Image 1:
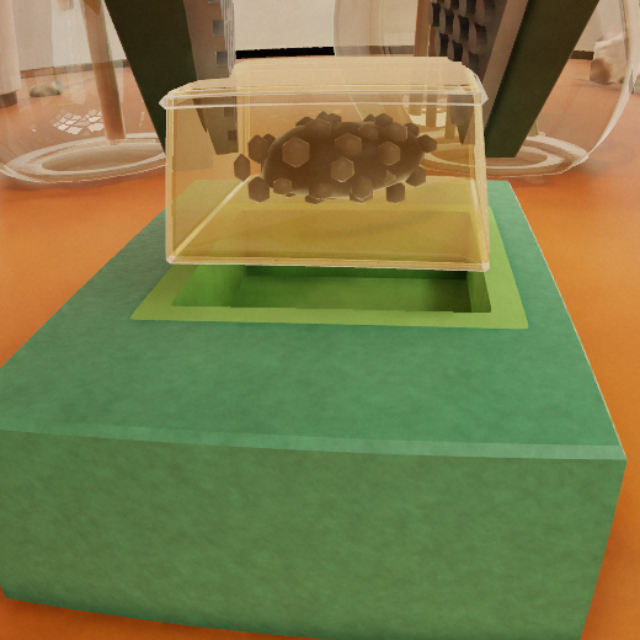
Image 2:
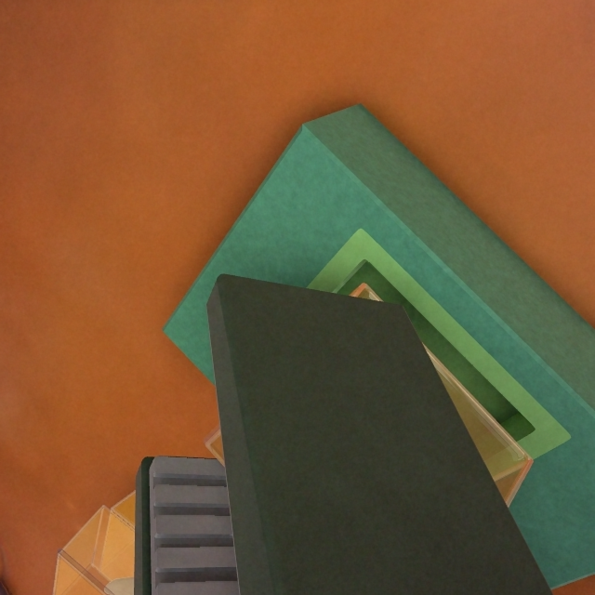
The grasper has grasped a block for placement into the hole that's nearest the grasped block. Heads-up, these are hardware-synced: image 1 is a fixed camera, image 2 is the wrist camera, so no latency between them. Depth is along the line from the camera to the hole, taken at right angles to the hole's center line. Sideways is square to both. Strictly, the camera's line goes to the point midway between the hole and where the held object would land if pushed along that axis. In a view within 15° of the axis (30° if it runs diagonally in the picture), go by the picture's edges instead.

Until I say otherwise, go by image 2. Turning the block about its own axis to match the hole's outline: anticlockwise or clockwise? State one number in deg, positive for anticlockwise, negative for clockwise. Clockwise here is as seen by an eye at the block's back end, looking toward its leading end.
2

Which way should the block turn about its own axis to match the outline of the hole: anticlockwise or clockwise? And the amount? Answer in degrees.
Anticlockwise, 2 degrees

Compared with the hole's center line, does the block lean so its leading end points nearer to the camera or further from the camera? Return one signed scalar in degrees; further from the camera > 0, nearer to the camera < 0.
0

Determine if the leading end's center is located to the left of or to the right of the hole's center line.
Right

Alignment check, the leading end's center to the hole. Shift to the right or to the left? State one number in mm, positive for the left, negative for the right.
1.5

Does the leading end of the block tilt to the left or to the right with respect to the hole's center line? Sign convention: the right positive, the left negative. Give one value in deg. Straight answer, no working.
0

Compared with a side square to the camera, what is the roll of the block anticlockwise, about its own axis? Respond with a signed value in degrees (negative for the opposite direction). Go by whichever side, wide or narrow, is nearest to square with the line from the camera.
-14
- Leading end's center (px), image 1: [343, 216]
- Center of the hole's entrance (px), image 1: [342, 250]
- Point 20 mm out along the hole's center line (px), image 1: [337, 69]
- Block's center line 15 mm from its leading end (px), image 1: [339, 76]
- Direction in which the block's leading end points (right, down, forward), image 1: [0.06, 0.90, 0.44]
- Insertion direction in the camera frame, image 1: [0.06, 0.90, 0.44]
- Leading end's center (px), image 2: [378, 418]
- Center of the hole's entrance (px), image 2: [381, 396]
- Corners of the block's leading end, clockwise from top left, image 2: [254, 385], [365, 279], [536, 459], [390, 533]
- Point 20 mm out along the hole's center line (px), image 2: [319, 478]
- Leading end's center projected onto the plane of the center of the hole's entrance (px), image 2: [390, 402]
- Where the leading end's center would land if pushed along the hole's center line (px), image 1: [344, 255]
